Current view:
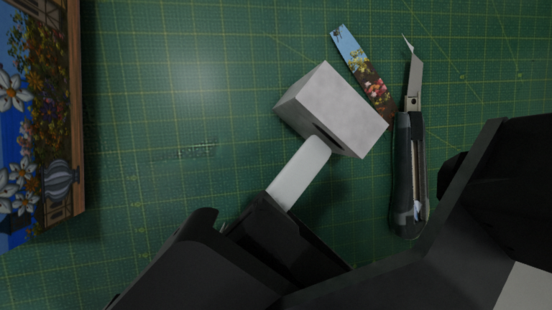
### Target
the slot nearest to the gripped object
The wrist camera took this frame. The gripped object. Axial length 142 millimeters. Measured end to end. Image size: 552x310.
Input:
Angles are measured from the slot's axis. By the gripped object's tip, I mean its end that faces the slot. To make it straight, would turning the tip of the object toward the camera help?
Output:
Yes
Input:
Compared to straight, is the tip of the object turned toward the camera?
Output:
No
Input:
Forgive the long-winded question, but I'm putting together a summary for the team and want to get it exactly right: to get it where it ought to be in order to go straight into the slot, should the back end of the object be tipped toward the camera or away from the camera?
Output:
Away
